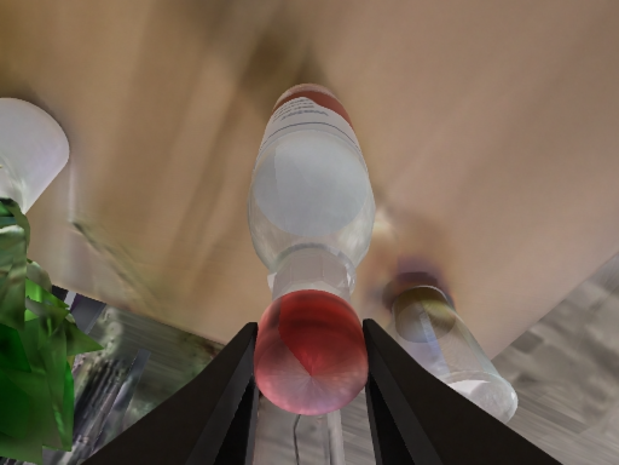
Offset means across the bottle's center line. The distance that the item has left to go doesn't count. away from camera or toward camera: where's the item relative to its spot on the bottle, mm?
away from camera, 1.6 mm
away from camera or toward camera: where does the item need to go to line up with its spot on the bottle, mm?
toward camera, 1.6 mm
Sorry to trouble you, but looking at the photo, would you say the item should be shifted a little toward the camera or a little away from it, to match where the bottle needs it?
toward
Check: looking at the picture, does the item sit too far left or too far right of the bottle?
Too far left
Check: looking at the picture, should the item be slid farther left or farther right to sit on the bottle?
Farther right
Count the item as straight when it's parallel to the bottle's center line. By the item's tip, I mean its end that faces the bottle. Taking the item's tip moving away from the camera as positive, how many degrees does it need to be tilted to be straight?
-7.4°
